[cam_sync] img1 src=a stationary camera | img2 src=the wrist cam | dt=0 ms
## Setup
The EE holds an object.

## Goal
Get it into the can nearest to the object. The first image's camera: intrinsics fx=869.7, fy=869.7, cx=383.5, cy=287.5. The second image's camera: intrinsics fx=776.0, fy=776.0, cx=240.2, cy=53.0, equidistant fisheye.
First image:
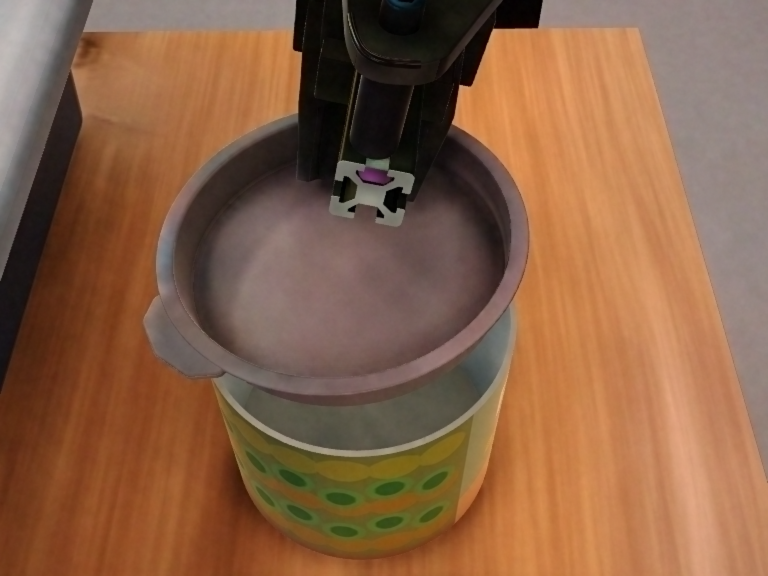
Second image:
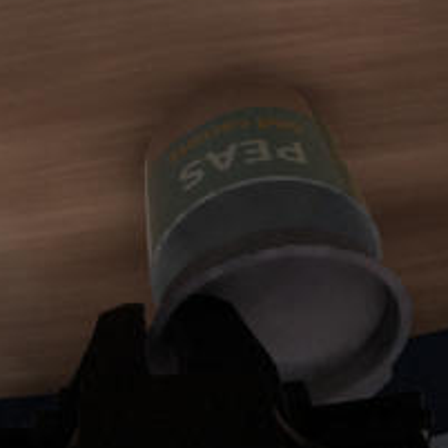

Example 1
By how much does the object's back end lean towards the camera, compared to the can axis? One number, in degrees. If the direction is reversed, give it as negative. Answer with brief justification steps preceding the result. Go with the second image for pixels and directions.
If it were straight, the object would be seen about 44° from end-on
It's seen about 49° from end-on
Its back end leans 49 - 44 = 5° away from the camera, so its leading end points towards the camera
=> -5
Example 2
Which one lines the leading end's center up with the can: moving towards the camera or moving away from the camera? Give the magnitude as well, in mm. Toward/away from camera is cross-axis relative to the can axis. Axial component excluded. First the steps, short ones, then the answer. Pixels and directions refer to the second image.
The second image: leading end at [274, 314], can at [268, 274]
The first image: leading end at [347, 266], can at [358, 312]
Let g be the gap along the axis, d the offset away from the second image's camera, and s the offset to the right in the second image
s ≈ -0.9 mm
In the second image it looks 10.4 mm out along the axis: 0.66 g + 0.75 d = 10.4
In the first image it looks -1.8 mm across the axis (right is positive): -1.0 d + 0.05 s = -1.8
Solving: g = 13.8 mm, d = 1.8 mm
=> 1.8 mm towards
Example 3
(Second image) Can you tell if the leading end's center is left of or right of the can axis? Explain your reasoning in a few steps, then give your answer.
Leading end at [274, 314], can at [268, 274]
Gap along the axis ≈ 13.9 mm
Pushed straight in, it lands at [266, 279]
Its miss has a component of 3.3 px left
Scale that way ≈ 3.74 px/mm
Offset = 3.3 / 3.74 = 0.9 mm
=> Left
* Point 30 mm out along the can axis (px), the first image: [354, 212]
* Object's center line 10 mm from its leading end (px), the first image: [341, 232]
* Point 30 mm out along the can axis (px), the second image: [288, 353]
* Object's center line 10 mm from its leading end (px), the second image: [281, 343]
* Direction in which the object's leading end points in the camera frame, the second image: [-0.14, -0.47, 0.87]
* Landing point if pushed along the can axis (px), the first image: [349, 309]
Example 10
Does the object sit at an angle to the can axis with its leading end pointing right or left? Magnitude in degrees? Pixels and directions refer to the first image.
4° right
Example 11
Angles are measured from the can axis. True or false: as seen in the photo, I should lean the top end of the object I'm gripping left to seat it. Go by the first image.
False
